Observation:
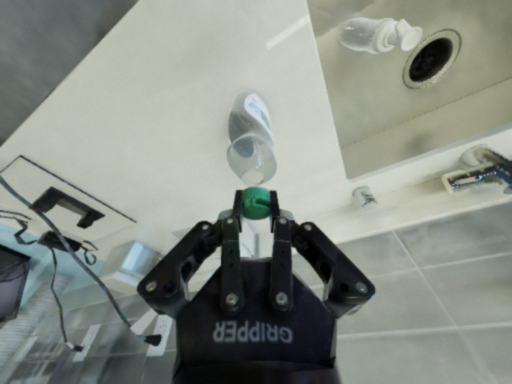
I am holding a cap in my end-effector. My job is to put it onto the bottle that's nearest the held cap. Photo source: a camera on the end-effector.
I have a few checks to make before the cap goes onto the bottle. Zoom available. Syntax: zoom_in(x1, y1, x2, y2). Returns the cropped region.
zoom_in(210, 130, 310, 230)
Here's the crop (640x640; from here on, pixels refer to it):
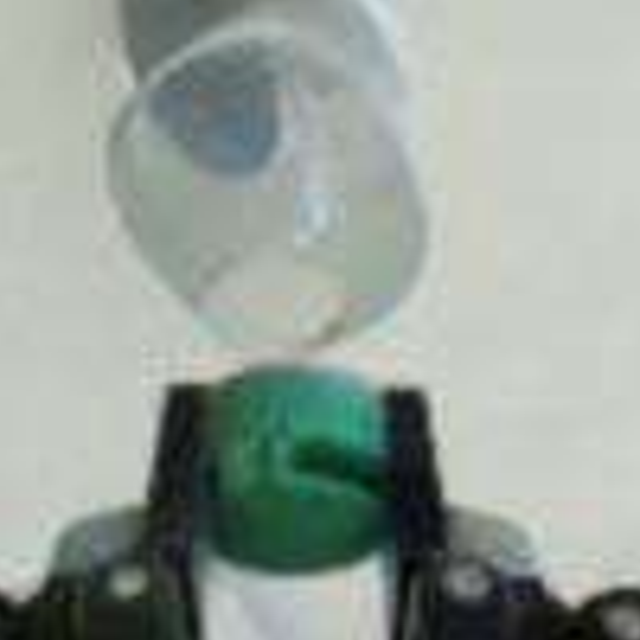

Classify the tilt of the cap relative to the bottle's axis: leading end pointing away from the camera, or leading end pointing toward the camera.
toward

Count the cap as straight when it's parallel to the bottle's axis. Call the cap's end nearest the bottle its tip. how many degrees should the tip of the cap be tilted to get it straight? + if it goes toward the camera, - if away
-10.6°

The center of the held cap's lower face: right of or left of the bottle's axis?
right

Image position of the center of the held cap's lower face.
[293, 417]

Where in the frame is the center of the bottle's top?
[272, 299]

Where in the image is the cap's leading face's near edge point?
[293, 359]

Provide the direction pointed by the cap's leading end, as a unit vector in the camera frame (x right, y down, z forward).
[0.00, -0.82, 0.57]

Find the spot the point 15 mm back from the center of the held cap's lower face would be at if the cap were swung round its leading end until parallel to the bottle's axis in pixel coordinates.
[295, 490]

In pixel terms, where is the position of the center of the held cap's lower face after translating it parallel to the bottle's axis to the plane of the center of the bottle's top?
[291, 308]
